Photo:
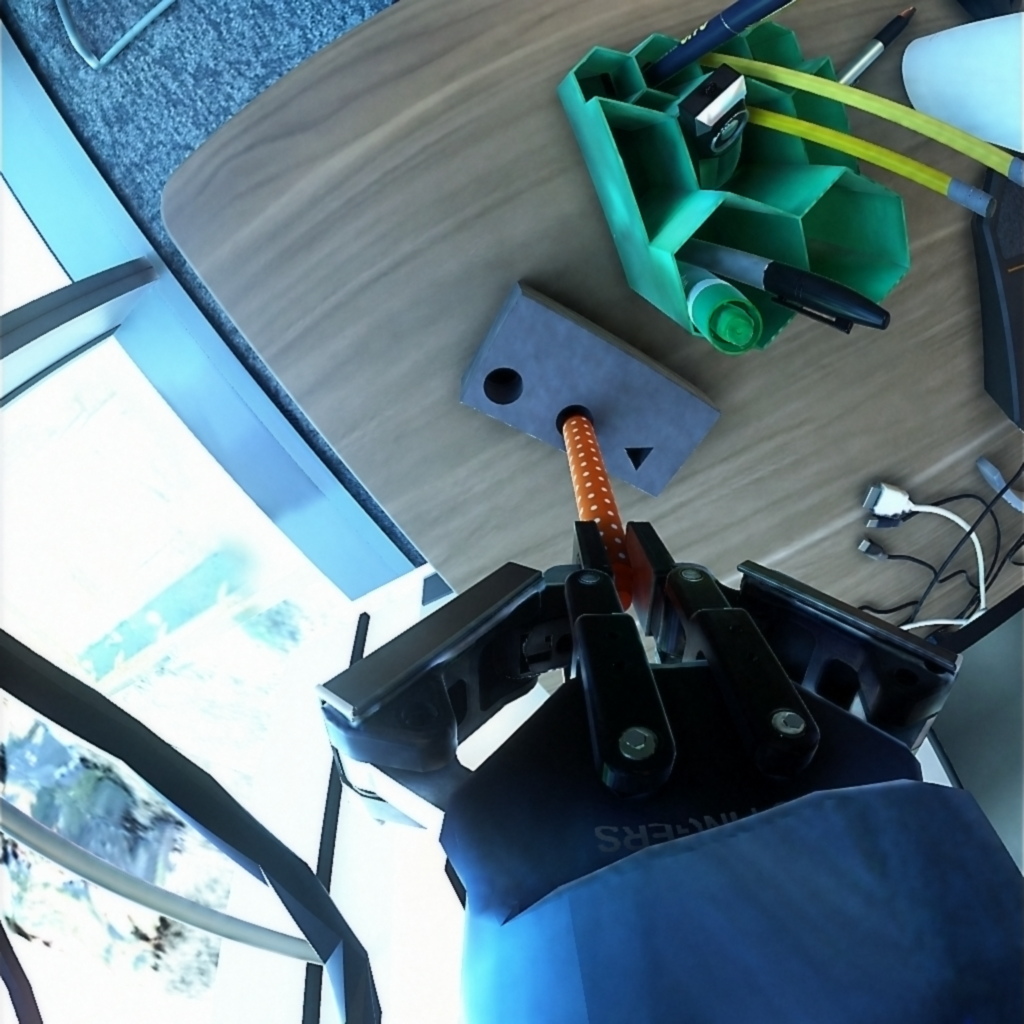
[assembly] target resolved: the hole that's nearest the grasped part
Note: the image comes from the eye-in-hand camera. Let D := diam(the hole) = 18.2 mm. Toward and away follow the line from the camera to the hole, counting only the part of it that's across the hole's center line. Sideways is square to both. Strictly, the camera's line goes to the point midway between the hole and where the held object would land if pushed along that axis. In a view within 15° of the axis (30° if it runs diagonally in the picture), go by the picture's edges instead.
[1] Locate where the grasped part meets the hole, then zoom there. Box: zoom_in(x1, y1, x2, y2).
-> zoom_in(520, 390, 620, 490)
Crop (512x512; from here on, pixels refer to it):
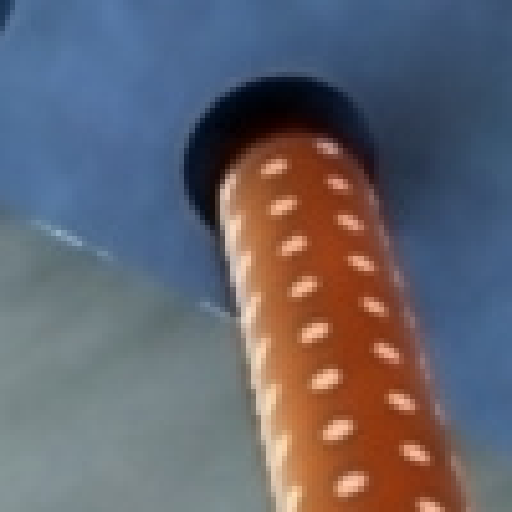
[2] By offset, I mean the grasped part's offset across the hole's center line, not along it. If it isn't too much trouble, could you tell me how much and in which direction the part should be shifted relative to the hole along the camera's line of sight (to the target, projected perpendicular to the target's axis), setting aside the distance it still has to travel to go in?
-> 3 mm toward the camera
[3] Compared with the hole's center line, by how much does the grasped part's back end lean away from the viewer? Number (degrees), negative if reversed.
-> -1
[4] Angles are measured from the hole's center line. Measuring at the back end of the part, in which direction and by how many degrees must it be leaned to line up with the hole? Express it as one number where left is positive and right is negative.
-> -3°
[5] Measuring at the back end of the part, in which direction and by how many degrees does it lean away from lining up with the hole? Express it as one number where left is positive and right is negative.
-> +3°
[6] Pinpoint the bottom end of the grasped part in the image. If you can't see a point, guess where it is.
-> (293, 194)
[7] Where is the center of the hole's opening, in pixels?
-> (280, 164)
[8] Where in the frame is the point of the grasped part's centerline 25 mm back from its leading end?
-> (325, 323)
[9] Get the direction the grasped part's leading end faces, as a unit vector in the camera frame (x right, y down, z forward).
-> [-0.01, -0.58, 0.82]
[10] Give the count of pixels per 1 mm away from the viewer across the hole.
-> 9.5
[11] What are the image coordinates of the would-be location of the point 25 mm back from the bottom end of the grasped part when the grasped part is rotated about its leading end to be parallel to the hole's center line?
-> (341, 323)
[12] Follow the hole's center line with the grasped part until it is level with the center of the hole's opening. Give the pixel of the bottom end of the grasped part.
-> (291, 190)
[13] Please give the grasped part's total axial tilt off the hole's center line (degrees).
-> 3
